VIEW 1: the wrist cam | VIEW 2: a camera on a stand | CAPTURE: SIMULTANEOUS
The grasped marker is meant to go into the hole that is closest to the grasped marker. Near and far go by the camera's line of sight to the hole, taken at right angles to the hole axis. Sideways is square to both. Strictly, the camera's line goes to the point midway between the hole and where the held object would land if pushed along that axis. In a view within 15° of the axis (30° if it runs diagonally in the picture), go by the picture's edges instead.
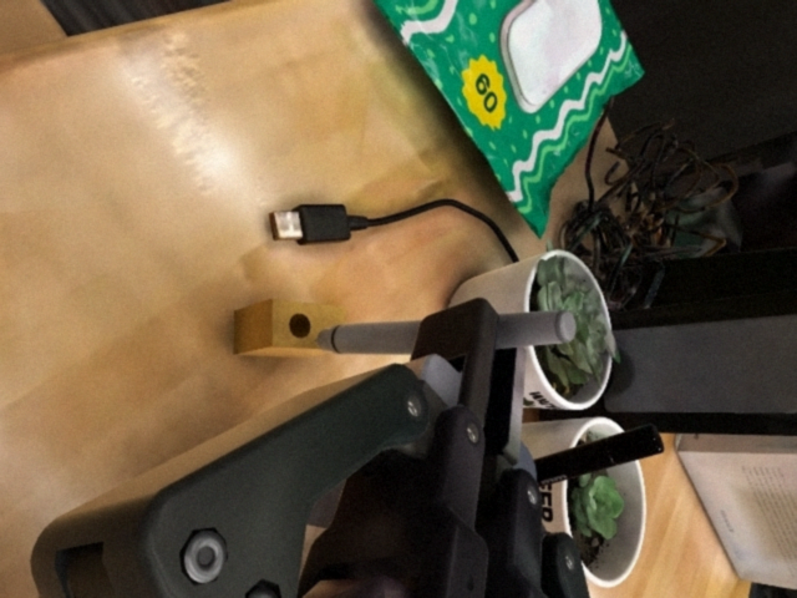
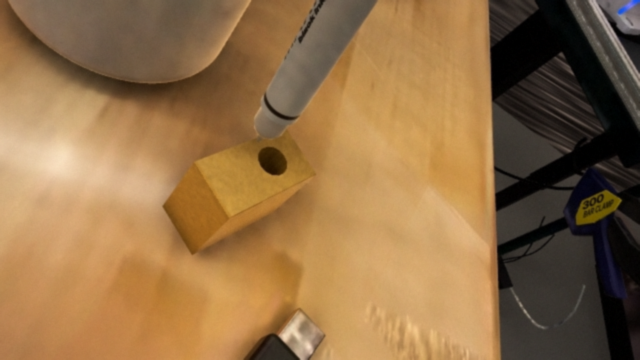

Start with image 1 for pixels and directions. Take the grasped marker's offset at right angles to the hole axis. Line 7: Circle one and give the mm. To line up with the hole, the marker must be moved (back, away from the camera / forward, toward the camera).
Forward, toward the camera, 2.2 mm

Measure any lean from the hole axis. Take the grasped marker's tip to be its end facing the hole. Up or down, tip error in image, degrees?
Up 5°

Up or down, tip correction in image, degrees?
Down 5°

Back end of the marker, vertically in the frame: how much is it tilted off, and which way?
5°, down

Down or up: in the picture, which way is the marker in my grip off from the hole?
down

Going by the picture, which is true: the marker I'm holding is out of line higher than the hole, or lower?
lower

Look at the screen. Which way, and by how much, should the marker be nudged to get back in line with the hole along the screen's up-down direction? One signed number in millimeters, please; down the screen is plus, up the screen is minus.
-6.7 mm
